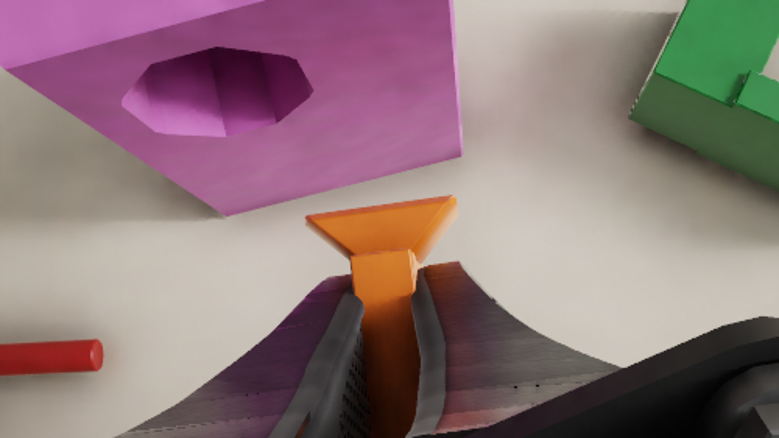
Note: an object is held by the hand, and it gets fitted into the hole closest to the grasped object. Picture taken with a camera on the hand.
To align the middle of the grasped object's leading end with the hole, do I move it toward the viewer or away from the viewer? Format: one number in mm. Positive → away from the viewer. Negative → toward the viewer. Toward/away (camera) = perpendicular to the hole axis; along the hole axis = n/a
+1.2
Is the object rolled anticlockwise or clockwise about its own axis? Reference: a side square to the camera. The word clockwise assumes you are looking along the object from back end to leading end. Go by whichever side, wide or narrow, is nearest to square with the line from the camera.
Anticlockwise
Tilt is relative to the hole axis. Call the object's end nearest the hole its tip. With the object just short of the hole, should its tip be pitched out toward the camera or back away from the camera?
Back away from the camera
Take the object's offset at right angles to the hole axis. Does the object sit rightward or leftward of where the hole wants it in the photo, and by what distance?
Rightward, 17.2 mm
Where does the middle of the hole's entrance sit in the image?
(222, 97)
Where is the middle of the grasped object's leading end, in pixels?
(383, 210)
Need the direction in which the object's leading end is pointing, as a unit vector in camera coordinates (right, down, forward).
[-0.13, -0.99, 0.11]
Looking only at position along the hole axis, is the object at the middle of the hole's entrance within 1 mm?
No
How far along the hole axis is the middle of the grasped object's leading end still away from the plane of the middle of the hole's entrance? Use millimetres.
19.8 mm
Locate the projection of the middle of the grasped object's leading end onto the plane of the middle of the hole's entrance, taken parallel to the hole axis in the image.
(349, 67)
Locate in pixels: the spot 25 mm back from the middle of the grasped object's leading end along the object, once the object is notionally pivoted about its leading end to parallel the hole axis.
(430, 403)
